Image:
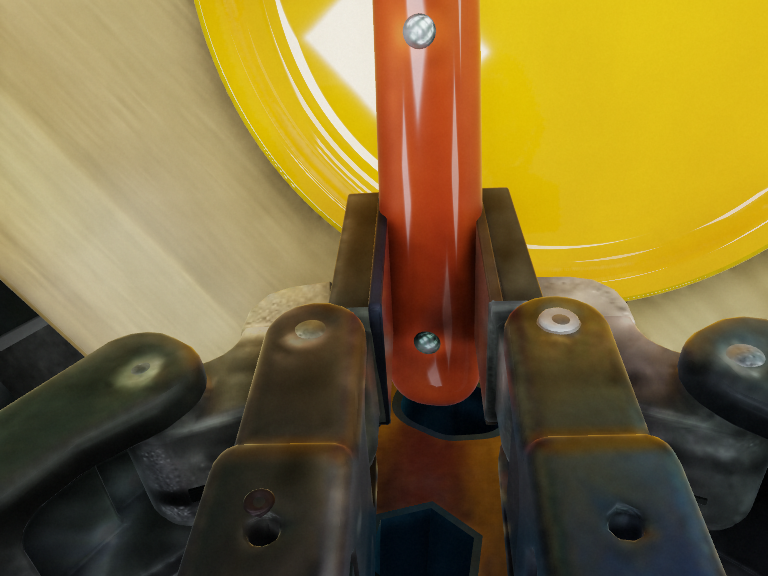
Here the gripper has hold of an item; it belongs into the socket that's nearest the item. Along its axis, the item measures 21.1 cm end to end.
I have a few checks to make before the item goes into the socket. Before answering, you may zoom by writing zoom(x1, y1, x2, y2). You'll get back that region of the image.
zoom(270, 70, 680, 480)
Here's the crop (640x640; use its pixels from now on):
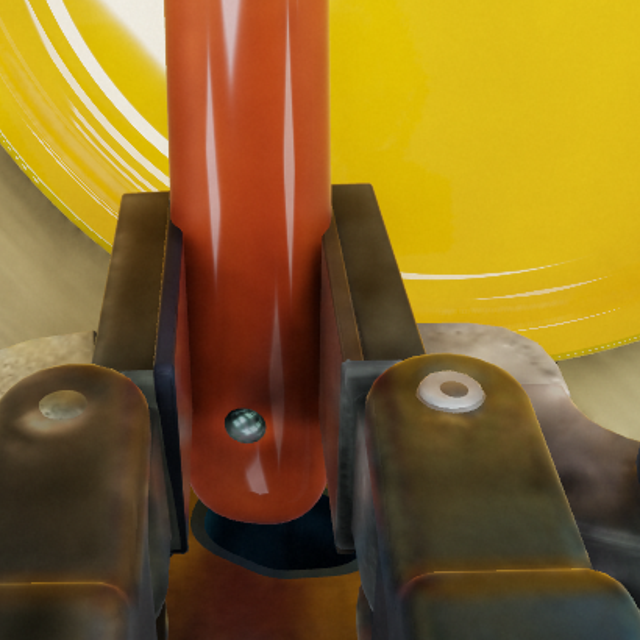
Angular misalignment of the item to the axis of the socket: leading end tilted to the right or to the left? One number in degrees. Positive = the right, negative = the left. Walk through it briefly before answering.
Leading end at (258, 512)
50 mm back along its center line: (246, 110)
If it were straight, that would be at (284, 111)
The difference has a component of 38.5 px to the left
At about 10.09 px/mm, that's 38.5 / 10.09 = 3.8 mm
Its tail end leans asin(3.8 / 50) = 4° that way, so its leading end points to the right
Answer: 4
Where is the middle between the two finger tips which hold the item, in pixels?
(250, 261)
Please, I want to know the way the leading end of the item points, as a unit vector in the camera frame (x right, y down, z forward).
[0.06, 0.88, 0.47]
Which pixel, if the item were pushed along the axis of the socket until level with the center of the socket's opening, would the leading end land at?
(257, 523)
